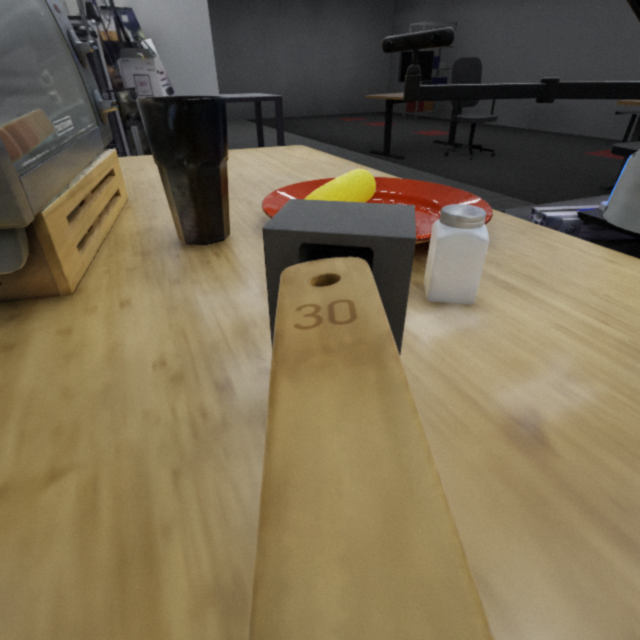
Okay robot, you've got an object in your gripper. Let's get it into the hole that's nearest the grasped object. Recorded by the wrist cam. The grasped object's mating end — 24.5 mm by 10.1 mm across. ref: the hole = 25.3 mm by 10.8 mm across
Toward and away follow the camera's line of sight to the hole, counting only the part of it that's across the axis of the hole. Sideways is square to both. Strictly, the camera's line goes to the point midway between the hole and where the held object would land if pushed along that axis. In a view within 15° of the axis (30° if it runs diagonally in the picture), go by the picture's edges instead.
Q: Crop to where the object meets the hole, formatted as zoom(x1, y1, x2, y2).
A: zoom(160, 180, 460, 480)
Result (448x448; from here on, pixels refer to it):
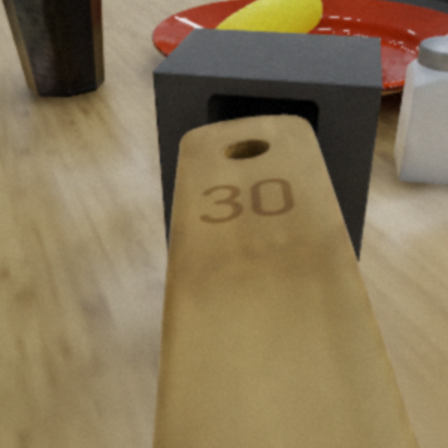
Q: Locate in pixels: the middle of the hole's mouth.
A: (261, 120)
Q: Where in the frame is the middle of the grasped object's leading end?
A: (245, 136)
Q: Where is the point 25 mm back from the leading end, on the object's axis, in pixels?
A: (252, 198)
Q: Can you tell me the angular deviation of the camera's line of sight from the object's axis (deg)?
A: 23
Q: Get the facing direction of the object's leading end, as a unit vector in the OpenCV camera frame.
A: [-0.03, -0.50, 0.86]
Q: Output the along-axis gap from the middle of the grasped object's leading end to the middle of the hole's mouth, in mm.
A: 18
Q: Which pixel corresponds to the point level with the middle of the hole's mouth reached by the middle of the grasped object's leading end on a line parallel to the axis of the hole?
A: (260, 103)
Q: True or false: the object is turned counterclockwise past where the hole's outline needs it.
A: True
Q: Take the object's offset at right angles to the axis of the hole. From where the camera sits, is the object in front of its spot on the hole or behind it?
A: in front
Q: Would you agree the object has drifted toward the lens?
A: Yes
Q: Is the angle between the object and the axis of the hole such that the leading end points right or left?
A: left
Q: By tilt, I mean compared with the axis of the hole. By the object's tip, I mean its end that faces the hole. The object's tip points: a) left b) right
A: a
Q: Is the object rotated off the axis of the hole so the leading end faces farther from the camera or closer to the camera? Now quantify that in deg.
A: 6 degrees farther
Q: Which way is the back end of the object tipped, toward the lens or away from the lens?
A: Toward the lens
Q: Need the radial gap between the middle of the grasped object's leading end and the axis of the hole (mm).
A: 4
